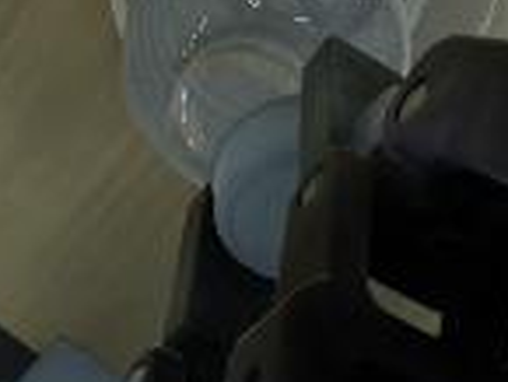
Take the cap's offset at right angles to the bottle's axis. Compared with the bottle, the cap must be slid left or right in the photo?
Left
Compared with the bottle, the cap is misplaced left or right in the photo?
Right
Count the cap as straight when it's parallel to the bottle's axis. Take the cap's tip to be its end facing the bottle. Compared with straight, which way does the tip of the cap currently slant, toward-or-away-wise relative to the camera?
Toward the camera
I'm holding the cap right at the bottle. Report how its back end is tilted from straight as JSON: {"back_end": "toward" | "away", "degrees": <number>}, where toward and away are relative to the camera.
{"back_end": "away", "degrees": 14}
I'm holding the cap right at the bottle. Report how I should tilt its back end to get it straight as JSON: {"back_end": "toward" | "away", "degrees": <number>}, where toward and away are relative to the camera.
{"back_end": "toward", "degrees": 14}
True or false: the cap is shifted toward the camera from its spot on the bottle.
True
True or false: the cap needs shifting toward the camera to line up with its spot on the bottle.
False
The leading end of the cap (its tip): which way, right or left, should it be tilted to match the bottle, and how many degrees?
Right, 9°
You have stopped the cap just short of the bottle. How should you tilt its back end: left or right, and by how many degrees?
Left, 9°
